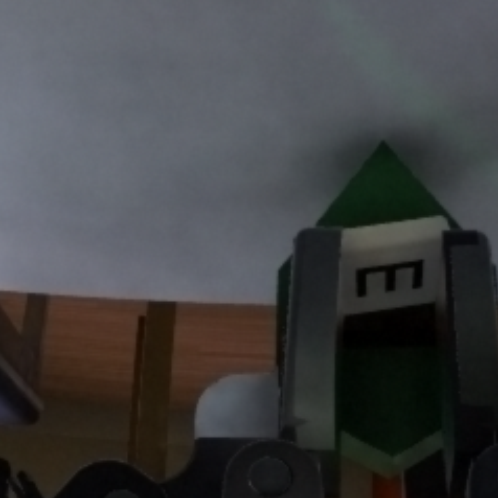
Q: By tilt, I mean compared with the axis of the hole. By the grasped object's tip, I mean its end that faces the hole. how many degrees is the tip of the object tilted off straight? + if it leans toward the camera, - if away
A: +14.3°
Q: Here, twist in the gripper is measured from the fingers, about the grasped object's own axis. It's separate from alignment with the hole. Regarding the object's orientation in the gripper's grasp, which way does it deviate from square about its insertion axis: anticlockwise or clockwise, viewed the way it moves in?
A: Anticlockwise
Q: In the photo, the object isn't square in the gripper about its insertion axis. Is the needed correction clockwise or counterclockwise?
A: Clockwise
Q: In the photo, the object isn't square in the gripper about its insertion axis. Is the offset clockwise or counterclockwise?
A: Counterclockwise
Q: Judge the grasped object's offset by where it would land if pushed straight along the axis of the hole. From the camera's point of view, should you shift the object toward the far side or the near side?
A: The near side
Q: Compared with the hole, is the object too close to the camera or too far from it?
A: Too far
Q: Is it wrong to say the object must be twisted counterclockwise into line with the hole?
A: Yes
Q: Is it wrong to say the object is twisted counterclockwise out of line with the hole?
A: No
